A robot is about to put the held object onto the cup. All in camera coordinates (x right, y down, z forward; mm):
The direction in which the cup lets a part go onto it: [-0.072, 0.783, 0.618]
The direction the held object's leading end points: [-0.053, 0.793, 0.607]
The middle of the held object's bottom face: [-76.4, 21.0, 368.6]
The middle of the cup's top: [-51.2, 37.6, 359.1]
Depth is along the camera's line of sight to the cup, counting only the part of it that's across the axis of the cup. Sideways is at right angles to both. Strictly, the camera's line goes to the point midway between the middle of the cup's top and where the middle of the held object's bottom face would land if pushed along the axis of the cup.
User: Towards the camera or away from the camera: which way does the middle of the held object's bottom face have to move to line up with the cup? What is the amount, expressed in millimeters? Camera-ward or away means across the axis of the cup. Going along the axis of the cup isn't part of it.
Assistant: Towards, 21.8 mm
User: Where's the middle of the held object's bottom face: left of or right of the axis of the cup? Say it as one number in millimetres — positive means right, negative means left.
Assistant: -22.3
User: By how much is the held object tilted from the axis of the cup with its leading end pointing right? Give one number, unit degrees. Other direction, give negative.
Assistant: 1
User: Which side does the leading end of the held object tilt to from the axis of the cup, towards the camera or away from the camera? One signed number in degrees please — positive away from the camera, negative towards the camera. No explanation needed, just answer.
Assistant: -1
